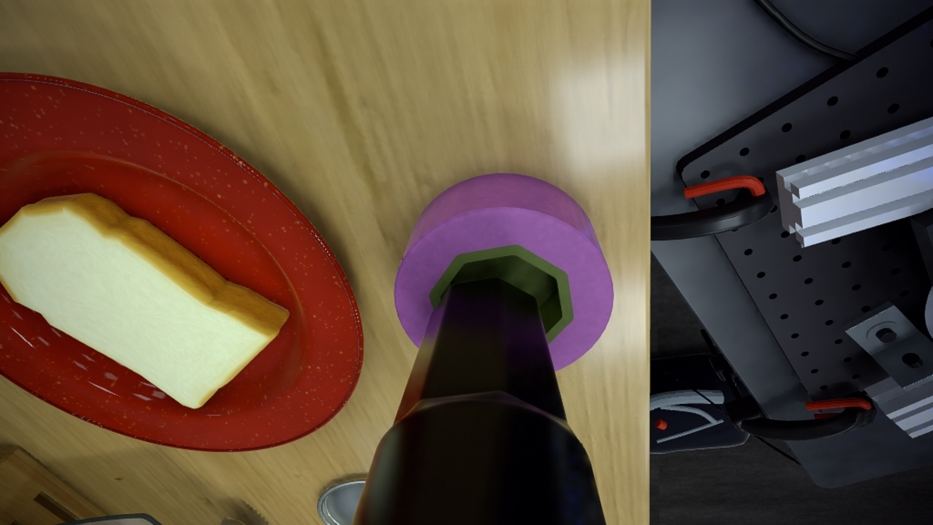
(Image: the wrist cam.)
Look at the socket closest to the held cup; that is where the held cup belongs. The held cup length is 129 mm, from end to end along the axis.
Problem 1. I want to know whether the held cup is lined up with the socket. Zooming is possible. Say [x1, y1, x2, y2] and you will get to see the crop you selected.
[260, 35, 750, 525]
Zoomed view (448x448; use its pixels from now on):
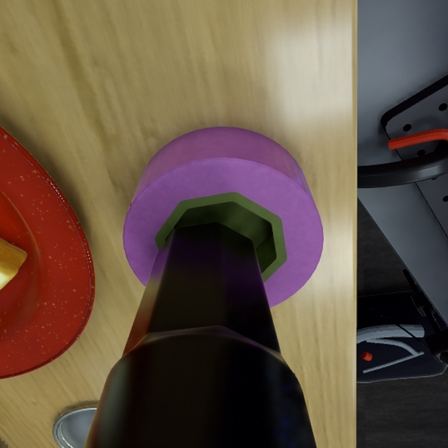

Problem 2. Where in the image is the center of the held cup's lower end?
[207, 262]

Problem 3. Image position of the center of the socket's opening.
[221, 248]

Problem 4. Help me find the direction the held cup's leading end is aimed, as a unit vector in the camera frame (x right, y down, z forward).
[0.07, -0.54, 0.84]

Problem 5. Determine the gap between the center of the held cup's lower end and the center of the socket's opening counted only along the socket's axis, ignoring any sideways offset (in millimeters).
2.9

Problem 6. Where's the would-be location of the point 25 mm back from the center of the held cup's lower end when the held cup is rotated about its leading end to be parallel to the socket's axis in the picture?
[206, 297]

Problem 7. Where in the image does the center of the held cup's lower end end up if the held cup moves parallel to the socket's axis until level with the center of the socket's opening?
[208, 258]

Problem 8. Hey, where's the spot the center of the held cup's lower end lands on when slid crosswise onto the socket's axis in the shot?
[220, 252]

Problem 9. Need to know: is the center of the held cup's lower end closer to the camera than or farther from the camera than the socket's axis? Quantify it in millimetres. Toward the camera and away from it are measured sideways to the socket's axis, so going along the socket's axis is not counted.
6.9 mm farther

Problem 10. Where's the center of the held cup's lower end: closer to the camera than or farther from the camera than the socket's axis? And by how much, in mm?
6.9 mm farther
